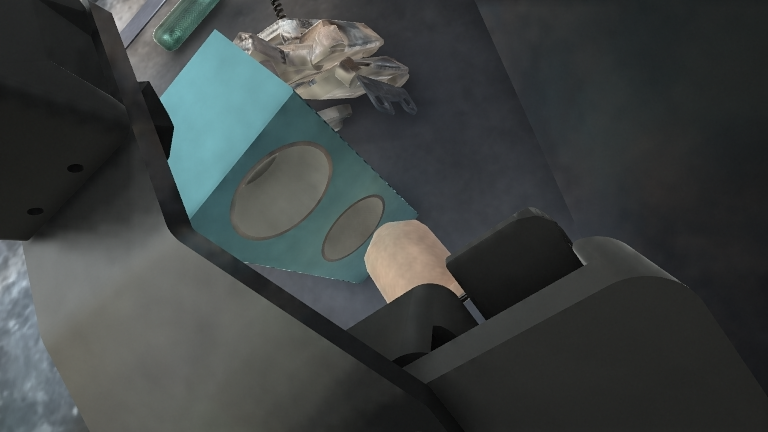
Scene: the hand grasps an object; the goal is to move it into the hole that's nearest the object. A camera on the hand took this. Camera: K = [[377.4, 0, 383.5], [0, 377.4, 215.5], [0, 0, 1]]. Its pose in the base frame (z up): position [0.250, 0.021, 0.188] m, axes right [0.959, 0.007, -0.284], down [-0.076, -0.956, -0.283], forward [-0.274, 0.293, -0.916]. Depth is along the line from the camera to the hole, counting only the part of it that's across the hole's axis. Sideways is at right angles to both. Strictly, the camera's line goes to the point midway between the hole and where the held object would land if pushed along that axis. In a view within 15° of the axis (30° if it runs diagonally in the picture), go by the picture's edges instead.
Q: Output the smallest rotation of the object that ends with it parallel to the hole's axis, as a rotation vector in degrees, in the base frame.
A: [-2, -2, 12]

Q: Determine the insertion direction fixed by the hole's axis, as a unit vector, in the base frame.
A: [-0.73, 0.68, 0.00]

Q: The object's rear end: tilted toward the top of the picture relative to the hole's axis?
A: No

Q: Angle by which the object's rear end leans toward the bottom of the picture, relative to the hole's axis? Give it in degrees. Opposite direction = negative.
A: 12

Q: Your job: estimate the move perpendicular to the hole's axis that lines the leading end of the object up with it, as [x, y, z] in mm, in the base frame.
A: [-5.3, -5.7, 0.7]

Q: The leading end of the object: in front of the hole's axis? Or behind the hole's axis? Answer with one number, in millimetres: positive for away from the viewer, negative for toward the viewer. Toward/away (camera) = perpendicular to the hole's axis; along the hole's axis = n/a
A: 0.5

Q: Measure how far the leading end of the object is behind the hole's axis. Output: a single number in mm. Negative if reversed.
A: 0.5

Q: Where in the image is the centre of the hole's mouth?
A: (354, 229)

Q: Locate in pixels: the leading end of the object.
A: (383, 229)

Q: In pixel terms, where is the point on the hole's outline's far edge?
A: (366, 238)

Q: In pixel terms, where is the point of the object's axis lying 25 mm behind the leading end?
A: (418, 277)

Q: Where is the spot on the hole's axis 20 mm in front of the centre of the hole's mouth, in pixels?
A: (387, 259)

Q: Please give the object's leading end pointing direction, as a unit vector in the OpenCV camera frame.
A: [-0.56, -0.75, 0.35]

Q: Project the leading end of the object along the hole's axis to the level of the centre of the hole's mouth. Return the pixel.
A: (367, 215)
